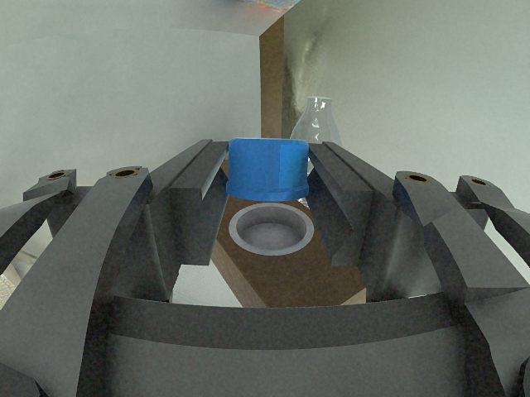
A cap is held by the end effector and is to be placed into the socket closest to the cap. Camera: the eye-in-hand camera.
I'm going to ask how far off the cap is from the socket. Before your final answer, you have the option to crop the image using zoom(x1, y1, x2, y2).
zoom(120, 80, 410, 370)
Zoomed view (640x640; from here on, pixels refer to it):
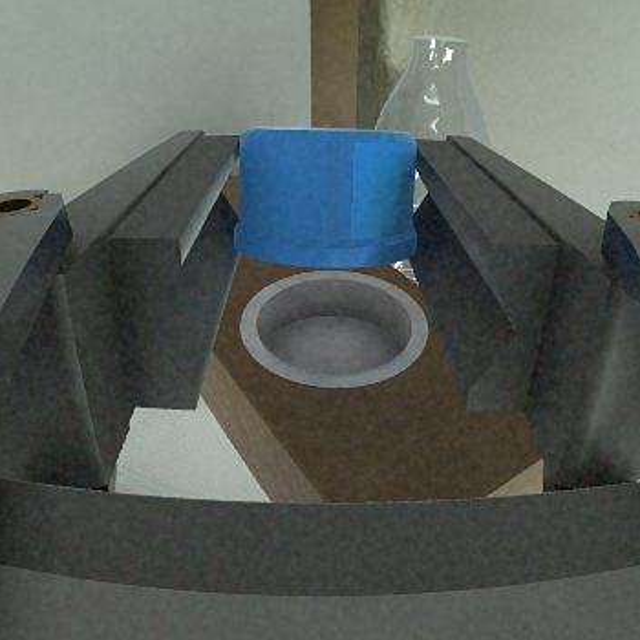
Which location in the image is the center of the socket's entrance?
[334, 321]
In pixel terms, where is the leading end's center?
[325, 245]
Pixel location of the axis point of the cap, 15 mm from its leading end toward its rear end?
[327, 161]
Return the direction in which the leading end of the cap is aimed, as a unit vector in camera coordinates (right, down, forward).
[-0.03, 0.97, 0.24]
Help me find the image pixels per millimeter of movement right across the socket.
4.2
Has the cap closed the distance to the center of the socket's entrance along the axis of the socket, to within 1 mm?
No
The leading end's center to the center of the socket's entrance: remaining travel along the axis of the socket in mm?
32.9 mm
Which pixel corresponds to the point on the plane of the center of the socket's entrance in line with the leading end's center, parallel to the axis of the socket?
[322, 378]
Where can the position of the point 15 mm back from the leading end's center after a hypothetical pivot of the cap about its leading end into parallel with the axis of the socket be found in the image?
[326, 168]
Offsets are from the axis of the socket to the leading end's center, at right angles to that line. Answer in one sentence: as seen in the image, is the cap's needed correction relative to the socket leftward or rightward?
Its needed correction is rightward.
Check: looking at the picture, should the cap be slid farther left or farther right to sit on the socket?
Farther right
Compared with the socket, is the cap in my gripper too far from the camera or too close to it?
It's too close to the camera.
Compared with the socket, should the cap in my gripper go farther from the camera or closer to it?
It should go farther from the camera.
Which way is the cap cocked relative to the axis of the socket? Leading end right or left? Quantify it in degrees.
0 degrees
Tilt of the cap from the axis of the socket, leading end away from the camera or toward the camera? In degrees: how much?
Toward, 18 degrees
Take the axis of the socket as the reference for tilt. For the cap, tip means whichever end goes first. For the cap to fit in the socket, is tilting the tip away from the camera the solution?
Yes
